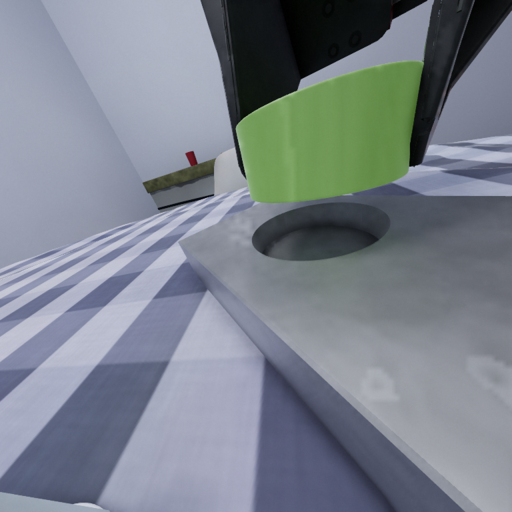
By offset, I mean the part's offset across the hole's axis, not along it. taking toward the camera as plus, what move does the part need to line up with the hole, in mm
-3 mm
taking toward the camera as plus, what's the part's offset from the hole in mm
+3 mm
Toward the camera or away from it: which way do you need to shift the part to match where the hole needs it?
Away
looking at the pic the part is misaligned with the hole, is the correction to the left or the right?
to the left
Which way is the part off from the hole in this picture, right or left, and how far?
Right, 4 mm
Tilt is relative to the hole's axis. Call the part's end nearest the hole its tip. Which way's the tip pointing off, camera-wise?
Toward the camera.
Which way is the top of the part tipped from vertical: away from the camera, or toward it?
away
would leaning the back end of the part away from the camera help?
no
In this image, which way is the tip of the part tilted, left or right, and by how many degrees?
Left, 3 degrees
